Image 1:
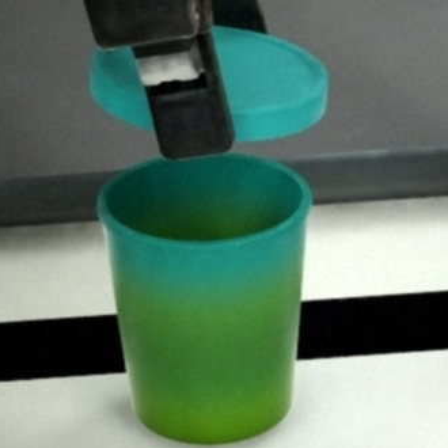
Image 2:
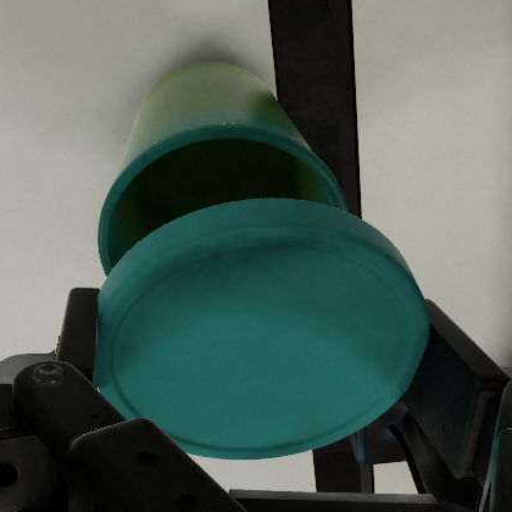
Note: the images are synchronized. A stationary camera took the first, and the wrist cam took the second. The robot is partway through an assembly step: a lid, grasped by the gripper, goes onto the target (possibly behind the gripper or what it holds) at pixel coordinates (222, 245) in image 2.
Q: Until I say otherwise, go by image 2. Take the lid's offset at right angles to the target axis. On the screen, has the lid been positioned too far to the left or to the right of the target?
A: It has been positioned too far to the right.
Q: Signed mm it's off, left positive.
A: -3.9 mm
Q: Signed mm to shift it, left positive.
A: 3.9 mm
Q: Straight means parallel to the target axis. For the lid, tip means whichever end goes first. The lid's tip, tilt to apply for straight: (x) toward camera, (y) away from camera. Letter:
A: y
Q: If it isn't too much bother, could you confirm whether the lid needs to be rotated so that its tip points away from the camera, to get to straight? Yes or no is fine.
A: Yes
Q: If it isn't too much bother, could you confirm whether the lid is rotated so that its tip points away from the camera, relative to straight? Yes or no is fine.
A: No
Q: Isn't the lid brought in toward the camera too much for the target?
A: No
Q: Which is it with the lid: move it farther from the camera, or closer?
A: Move it closer to the camera, 2.5 mm.
